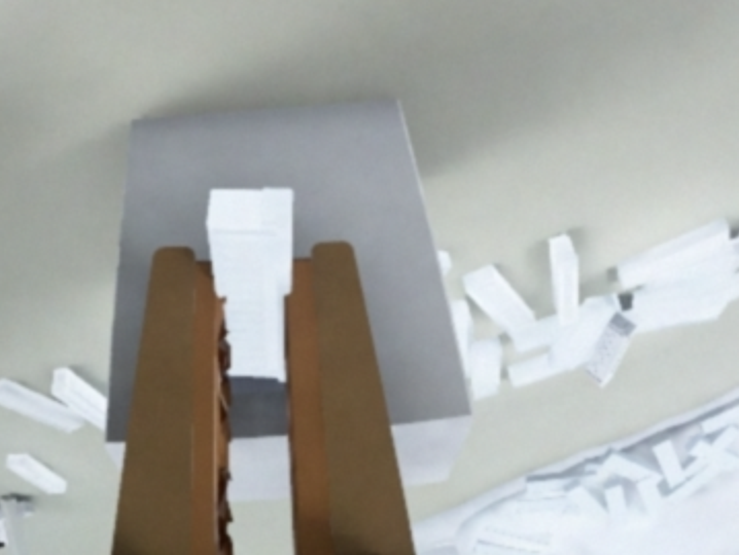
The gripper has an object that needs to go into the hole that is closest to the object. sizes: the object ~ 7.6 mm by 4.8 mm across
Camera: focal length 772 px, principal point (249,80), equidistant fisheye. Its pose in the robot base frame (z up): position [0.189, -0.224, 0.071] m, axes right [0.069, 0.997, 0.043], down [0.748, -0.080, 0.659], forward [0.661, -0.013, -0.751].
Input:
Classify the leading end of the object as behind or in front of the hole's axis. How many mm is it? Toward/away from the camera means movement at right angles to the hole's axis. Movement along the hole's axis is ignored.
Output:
3 mm in front

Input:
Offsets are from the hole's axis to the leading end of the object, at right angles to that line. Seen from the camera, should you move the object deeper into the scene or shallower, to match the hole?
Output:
Deeper

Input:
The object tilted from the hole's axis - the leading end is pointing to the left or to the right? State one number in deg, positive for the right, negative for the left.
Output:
-1.7

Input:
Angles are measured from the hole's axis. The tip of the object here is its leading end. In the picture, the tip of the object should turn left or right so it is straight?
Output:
right

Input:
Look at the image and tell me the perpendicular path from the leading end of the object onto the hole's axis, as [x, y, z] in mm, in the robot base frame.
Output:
[0.0, -2.1, -3.3]

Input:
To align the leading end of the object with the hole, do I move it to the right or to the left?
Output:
left

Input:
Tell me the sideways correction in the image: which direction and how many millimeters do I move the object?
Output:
Left, 2 mm

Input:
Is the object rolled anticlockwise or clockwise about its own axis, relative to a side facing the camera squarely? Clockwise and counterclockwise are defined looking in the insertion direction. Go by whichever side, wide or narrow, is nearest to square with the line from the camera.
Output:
clockwise

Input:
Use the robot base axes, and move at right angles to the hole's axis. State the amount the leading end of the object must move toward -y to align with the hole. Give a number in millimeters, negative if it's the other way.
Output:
+2

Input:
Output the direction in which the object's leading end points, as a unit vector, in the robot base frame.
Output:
[1.00, -0.03, -0.01]

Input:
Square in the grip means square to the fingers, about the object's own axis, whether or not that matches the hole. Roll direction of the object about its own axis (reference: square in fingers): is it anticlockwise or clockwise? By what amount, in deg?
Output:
5.2° clockwise

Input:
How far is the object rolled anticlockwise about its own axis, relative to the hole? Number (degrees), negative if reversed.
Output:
-6.4

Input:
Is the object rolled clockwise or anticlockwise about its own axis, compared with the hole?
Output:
clockwise

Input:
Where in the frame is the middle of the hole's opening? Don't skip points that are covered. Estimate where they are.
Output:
(245,369)

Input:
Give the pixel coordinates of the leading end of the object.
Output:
(259,363)

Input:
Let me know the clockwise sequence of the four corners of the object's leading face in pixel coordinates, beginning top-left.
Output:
(229,345), (291,348), (289,382), (226,379)

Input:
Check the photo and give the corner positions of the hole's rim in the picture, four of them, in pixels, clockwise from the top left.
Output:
(208,349), (280,344), (284,390), (208,395)

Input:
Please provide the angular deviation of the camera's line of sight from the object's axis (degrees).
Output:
27.0

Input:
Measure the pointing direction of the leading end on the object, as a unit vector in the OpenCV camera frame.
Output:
[0.04, 0.74, 0.67]

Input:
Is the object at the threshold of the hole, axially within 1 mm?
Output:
no

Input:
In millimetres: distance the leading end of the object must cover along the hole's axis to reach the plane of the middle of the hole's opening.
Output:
8 mm

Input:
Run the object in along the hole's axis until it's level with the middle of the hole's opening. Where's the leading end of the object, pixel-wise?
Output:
(262,390)

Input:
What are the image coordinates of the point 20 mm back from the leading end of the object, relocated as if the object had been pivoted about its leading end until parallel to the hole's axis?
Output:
(247,273)

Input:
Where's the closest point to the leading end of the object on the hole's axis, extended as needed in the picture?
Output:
(241,342)
